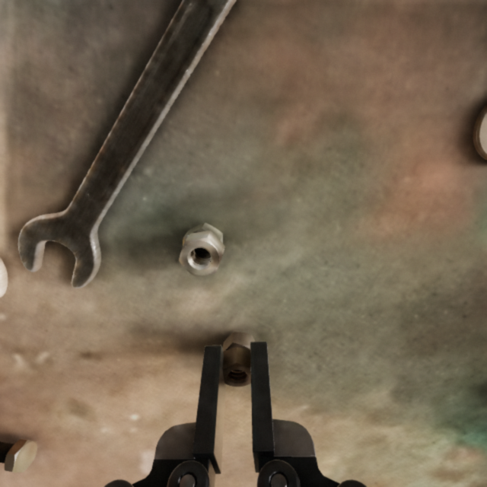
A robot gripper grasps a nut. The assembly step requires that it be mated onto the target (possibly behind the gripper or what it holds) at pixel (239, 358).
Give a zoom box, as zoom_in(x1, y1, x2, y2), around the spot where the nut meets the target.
zoom_in(180, 290, 280, 390)
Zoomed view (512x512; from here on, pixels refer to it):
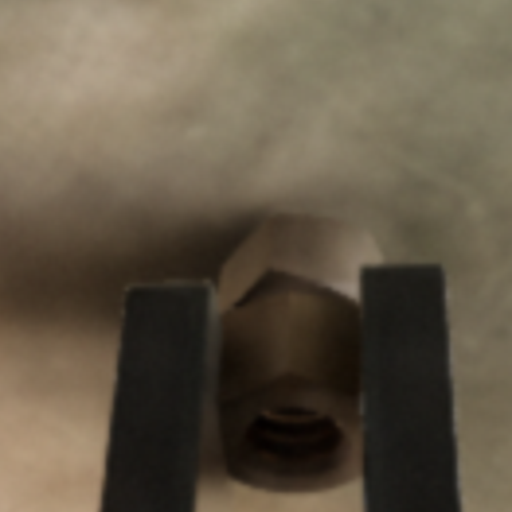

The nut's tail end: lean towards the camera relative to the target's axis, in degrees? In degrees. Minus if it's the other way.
-11

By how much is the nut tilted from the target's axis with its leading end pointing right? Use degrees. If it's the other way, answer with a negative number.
-4

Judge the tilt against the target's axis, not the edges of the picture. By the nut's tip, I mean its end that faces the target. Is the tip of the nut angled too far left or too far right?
Too far left

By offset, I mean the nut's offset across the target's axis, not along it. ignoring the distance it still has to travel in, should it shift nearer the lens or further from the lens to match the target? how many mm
further from the lens, 3.3 mm

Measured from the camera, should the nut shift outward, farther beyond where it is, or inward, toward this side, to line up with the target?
Outward

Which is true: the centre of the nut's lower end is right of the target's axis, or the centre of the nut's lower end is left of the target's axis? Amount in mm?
0.6 mm left

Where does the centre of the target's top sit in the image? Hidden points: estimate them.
(303, 347)

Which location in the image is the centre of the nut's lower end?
(295, 347)

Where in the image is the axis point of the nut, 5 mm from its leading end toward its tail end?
(294, 401)

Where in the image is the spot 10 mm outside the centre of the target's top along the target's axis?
(294, 437)

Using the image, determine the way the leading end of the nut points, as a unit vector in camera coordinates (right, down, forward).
[0.00, -0.54, 0.84]

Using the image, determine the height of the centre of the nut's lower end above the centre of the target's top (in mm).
3.7

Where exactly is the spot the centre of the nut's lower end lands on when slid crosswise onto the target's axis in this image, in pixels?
(300, 378)

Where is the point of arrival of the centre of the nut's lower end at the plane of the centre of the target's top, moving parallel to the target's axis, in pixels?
(299, 316)
